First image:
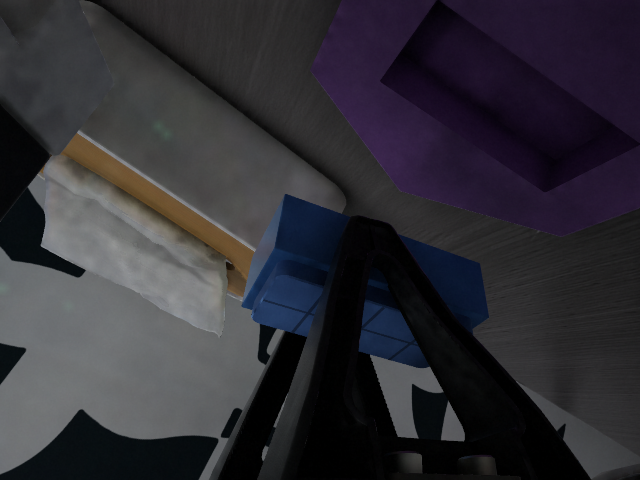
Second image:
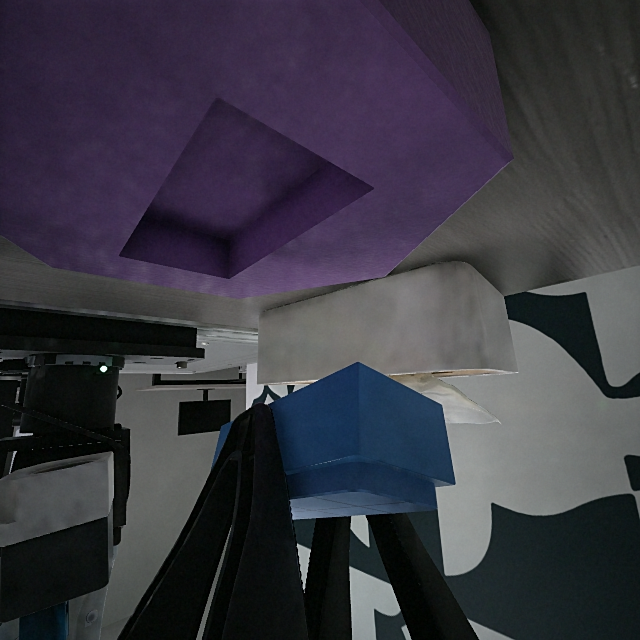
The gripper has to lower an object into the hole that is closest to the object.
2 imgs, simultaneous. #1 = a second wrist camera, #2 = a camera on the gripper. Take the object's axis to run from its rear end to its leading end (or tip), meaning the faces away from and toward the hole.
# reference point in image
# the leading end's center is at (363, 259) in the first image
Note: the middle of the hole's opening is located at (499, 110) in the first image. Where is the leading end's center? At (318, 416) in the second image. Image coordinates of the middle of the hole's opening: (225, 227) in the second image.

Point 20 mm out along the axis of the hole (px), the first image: (478, 161)
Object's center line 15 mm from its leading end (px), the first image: (362, 300)
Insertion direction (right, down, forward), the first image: [0.44, -0.81, 0.40]
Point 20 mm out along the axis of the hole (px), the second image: (223, 306)
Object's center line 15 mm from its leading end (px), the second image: (314, 470)
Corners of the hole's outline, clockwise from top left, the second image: (216, 96), (375, 188), (229, 279), (118, 256)
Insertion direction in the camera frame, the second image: [-0.04, -0.98, 0.22]
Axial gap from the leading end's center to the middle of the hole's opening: 47.1 mm
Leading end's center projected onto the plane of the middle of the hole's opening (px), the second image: (312, 268)
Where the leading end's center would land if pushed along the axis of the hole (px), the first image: (416, 149)
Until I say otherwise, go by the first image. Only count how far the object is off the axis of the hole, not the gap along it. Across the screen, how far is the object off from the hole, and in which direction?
18.5 mm to the left
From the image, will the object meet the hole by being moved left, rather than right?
No
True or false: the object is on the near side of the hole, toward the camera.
False
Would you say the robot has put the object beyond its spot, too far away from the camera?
Yes
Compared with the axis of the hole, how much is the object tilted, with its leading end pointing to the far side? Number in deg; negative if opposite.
15
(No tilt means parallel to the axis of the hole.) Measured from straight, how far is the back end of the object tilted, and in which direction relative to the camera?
15°, toward the camera
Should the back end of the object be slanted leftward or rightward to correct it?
It should be slanted leftward.
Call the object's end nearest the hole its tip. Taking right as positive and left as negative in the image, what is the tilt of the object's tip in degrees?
-20°
